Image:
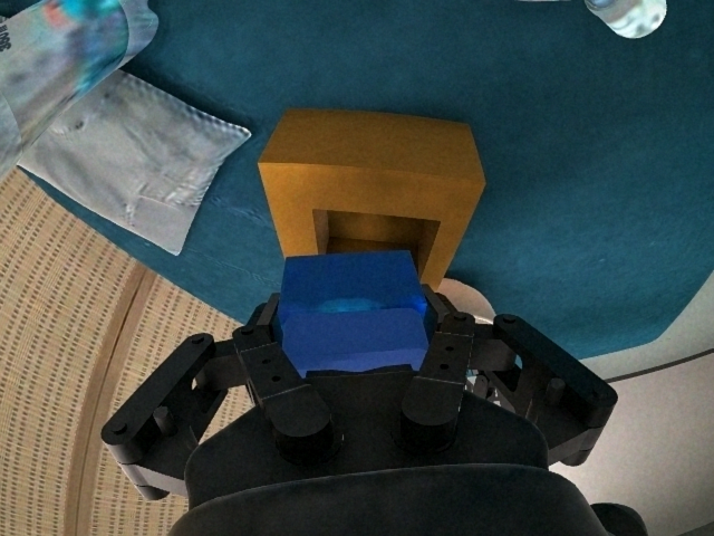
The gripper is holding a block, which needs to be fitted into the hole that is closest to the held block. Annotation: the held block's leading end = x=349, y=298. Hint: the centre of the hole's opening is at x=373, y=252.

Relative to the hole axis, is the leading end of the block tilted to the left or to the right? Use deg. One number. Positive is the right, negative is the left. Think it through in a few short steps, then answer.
Leading end at x=349, y=298
30 mm back along its center line: x=353, y=341
If it were straight, that would be at x=343, y=349
The difference has a component of 9.1 px to the right
At about 1.98 px/mm, that's 9.1 / 1.98 = 4.6 mm
Its back end leans asin(4.6 / 30) = 9° that way, so its leading end points to the left
Answer: -9
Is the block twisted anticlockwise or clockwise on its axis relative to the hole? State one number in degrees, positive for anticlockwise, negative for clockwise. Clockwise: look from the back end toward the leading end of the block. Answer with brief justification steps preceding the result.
Across its leading end, its midline runs from x=294, y=301 to x=404, y=294
Matched to the hole, that would run from x=293, y=299 to x=404, y=296
So it's rolled about 2° anticlockwise
Answer: 2
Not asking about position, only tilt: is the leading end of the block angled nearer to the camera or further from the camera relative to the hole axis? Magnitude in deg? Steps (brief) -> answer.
If it were straight, the block would be seen about 63° from end-on
It's seen about 45° from end-on
Its back end leans 63 - 45 = 18° nearer to the camera, so its leading end points further from the camera
Answer: 18° further
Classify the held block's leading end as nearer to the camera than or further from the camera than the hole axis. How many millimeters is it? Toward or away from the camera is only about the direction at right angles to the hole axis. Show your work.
Leading end at x=349, y=298, hole at x=373, y=252
Gap along the axis ≈ 28.5 mm
Pushed straight in, it lands at x=355, y=256
Its miss has a component of 5.9 px further from the camera
Scale that way ≈ 0.96 px/mm
Offset = 5.9 / 0.96 = 6.1 mm
Answer: 6.1 mm further
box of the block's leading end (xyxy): [285, 250, 410, 335]
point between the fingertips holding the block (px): x=351, y=307
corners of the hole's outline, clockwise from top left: x=311, y=208, x=441, y=221, x=418, y=285, x=321, y=276
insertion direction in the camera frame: [0.10, -0.84, 0.53]
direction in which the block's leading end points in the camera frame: [-0.07, -0.64, 0.77]
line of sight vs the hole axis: 55°
